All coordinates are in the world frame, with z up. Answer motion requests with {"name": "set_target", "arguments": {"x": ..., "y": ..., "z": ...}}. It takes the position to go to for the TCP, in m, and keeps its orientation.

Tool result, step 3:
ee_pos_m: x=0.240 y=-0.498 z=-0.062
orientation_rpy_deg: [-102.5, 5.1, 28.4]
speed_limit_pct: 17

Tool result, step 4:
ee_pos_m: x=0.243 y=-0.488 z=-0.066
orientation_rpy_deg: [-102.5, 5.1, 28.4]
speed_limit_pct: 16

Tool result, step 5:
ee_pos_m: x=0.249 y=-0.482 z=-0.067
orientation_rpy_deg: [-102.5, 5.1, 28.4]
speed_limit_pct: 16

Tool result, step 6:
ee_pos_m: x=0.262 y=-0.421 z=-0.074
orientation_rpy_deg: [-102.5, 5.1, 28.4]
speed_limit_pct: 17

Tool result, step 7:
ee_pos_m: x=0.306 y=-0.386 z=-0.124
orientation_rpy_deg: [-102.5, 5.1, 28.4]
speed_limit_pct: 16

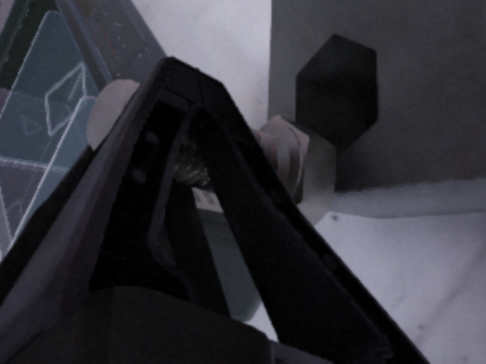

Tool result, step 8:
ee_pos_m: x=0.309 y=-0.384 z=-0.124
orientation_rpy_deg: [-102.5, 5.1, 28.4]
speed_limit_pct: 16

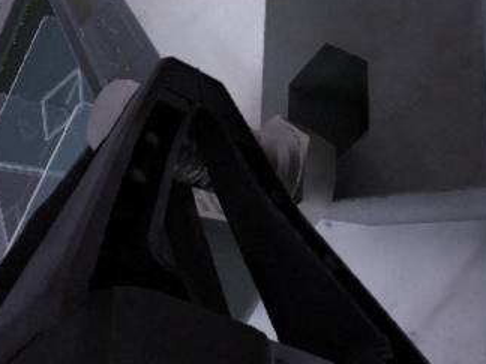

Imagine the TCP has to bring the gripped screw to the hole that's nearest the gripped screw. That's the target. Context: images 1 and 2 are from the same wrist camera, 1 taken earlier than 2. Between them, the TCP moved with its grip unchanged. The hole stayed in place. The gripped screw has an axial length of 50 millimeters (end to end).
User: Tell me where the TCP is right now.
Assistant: x=0.309 y=-0.384 z=-0.124
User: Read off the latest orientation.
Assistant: [-102.5, 5.1, 28.4]
